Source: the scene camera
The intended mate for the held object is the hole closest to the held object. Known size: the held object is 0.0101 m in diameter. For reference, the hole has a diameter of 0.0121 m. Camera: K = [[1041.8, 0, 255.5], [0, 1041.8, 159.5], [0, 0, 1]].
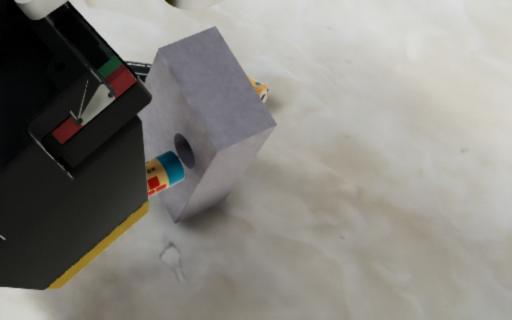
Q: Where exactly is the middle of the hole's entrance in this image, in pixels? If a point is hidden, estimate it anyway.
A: [184, 151]
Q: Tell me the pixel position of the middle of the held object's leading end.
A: [178, 164]
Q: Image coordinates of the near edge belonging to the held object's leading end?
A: [183, 162]
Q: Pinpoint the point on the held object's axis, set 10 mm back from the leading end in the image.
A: [150, 177]
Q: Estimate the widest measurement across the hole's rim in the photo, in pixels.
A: 39 px
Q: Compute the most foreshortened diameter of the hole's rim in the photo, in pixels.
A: 15 px
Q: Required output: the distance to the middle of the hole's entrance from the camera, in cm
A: 32.6 cm
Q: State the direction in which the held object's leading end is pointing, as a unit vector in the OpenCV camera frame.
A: [0.83, -0.41, 0.38]
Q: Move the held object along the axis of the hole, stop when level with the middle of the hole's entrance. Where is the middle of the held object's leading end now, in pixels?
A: [189, 159]
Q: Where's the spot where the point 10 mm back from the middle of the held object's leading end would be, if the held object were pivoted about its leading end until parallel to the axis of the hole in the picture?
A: [150, 176]
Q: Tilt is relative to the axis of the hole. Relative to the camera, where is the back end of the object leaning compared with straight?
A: Away from the camera
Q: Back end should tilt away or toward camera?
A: toward
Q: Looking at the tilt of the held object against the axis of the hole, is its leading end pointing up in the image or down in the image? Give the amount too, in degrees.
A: Up, 1°
